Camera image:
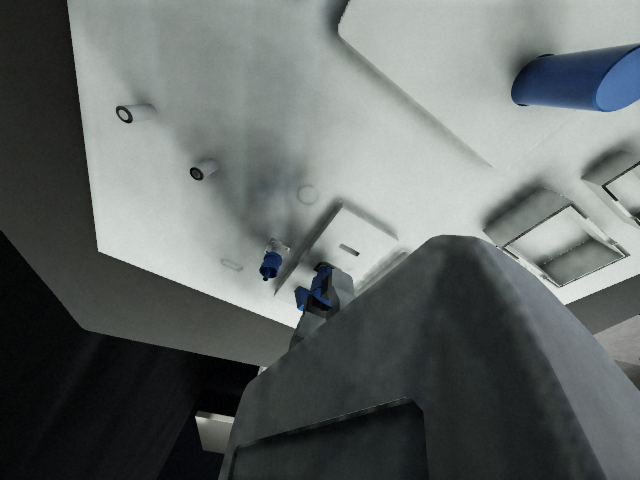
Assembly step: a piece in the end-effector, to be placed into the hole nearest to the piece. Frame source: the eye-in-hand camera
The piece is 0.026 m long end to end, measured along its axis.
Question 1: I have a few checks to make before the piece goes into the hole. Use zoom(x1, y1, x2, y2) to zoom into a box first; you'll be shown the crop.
zoom(270, 210, 370, 310)
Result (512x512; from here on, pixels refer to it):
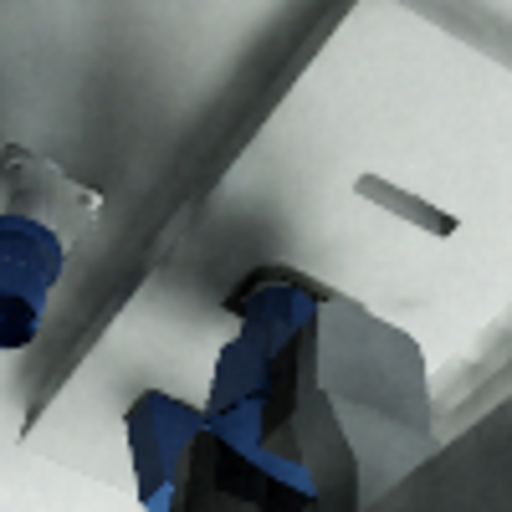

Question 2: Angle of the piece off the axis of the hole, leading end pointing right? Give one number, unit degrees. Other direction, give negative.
+3
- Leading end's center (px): [301, 320]
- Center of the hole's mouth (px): [302, 310]
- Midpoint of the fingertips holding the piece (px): [296, 382]
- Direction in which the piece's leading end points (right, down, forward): [0.14, -0.58, 0.80]
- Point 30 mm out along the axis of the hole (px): [292, 464]
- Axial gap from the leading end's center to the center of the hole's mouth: 2 mm
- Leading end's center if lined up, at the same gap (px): [301, 320]
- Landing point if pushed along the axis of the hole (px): [302, 310]
